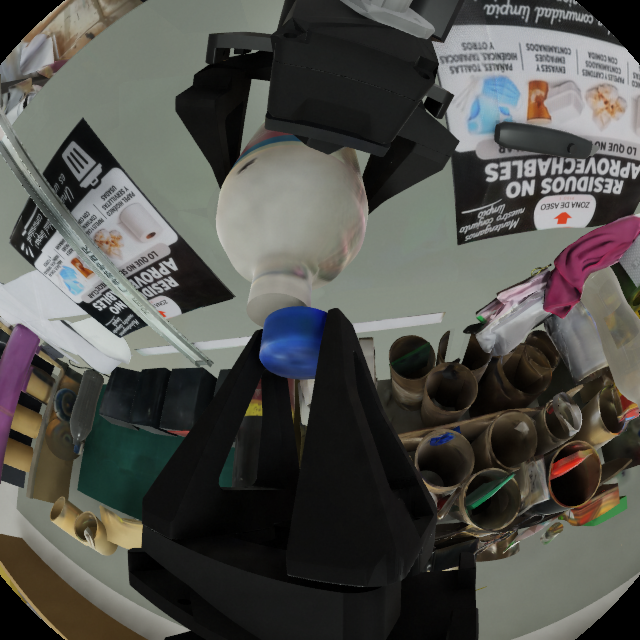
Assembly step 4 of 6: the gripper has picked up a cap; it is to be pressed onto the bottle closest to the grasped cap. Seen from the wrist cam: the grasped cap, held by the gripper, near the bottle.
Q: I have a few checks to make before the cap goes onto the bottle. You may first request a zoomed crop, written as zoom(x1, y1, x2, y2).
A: zoom(210, 250, 420, 460)
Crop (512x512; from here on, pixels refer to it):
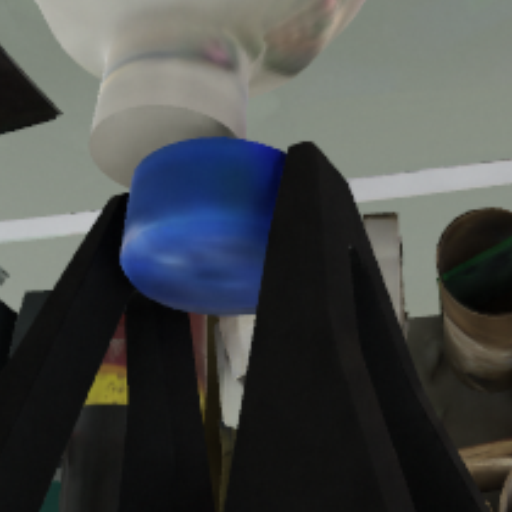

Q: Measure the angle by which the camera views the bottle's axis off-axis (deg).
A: 55°

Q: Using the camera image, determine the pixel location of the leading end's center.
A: (223, 192)

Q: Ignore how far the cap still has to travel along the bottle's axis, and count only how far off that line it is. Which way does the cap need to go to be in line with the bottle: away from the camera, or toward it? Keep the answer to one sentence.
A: It needs to go toward the camera.

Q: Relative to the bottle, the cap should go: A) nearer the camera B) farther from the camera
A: A

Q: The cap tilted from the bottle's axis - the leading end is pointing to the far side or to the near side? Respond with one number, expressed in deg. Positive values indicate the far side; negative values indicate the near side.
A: -1

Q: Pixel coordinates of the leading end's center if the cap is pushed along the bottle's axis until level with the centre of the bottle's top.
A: (225, 168)

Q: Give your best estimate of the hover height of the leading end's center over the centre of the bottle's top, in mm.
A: 4.4 mm

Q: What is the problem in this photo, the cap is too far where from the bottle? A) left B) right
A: B

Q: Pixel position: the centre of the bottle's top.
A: (166, 155)

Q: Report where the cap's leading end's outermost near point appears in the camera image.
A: (232, 137)

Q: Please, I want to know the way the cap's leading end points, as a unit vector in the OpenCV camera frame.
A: [0.02, -0.83, 0.55]

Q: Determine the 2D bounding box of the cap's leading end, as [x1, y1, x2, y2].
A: [132, 137, 316, 236]
